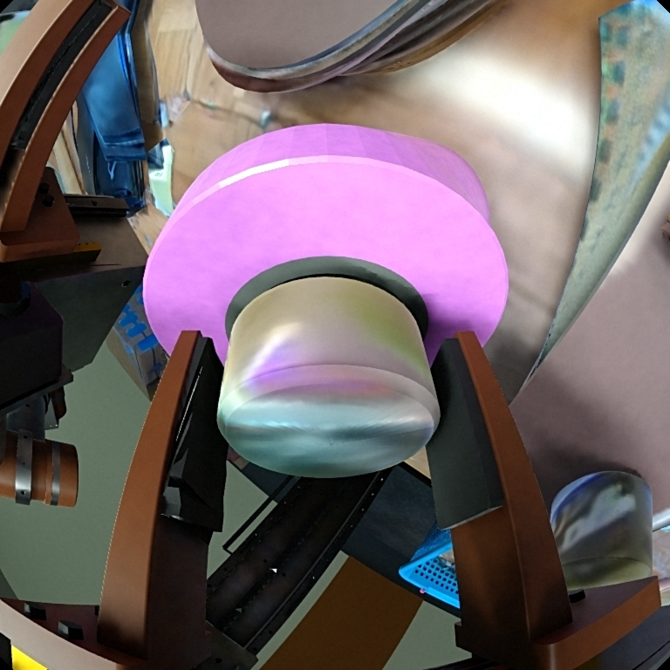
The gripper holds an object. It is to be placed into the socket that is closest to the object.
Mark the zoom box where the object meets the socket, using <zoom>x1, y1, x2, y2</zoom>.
<zoom>120, 130, 520, 530</zoom>
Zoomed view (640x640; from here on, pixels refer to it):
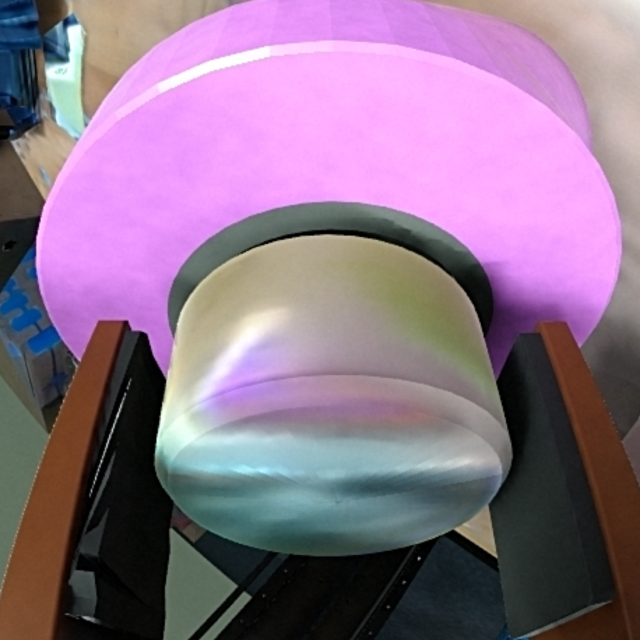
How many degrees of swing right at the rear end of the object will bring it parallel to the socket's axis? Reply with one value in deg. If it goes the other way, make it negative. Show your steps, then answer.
Leading end at [329, 365]
20 mm back along its center line: [333, 483]
If it were straight, that would be at [334, 490]
The difference has a component of 0.8 px left
At about 7.63 px/mm, that's 0.8 / 7.63 = 0.1 mm
Its rear end leans asin(0.1 / 20) = 0° that way
So: 0
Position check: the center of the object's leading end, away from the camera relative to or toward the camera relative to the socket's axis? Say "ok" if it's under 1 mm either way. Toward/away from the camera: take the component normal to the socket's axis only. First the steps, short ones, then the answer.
Leading end at [329, 365], socket at [332, 333]
Gap along the axis ≈ 12.3 mm
Pushed straight in, it lands at [327, 303]
Its miss has a component of 30.9 px toward the camera
Scale that way ≈ 3.53 px/mm
Offset = 30.9 / 3.53 = 8.8 mm
So: toward
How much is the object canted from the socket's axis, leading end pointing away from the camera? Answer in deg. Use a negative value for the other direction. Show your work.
If it were straight, the object would be seen about 57° from end-on
It's seen about 50° from end-on
Its rear end leans 57 - 50 = 7° toward the camera, so its leading end points away from the camera
So: 7
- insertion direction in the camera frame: [-0.05, -0.80, 0.60]
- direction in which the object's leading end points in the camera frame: [-0.04, -0.72, 0.69]
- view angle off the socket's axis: 54°
